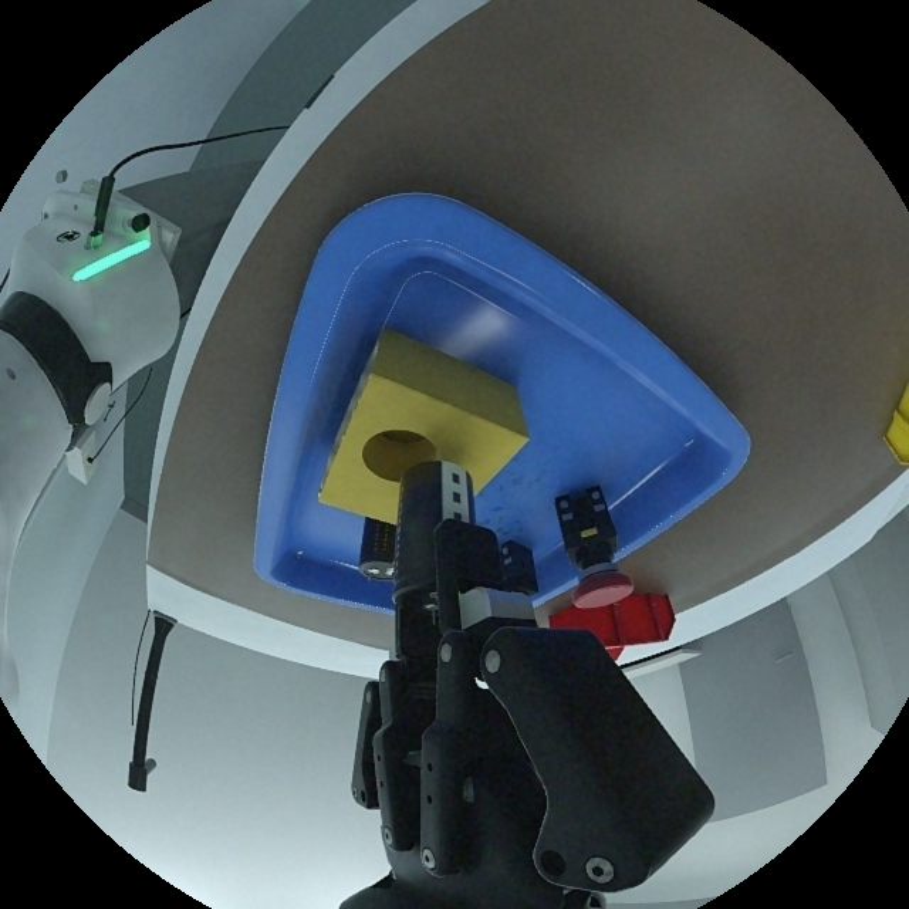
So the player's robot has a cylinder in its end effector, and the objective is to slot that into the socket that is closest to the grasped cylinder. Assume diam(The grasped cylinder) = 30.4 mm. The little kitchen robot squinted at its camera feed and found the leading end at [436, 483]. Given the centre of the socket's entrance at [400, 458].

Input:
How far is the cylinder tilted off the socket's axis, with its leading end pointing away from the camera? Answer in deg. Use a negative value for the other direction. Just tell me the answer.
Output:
0
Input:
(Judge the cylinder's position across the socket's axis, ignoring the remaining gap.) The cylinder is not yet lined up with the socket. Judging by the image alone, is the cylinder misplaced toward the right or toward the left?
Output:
Toward the right
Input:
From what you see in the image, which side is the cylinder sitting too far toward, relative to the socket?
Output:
The right
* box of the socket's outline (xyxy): [362, 429, 439, 482]
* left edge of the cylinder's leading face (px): [400, 481]
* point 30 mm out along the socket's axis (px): [394, 515]
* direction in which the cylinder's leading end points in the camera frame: [-0.03, -0.72, 0.69]
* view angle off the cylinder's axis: 51 degrees
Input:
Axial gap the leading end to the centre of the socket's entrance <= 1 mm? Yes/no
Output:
no
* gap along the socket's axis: 12.3 mm
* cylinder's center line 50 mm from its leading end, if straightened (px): [436, 597]
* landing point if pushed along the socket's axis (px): [436, 461]
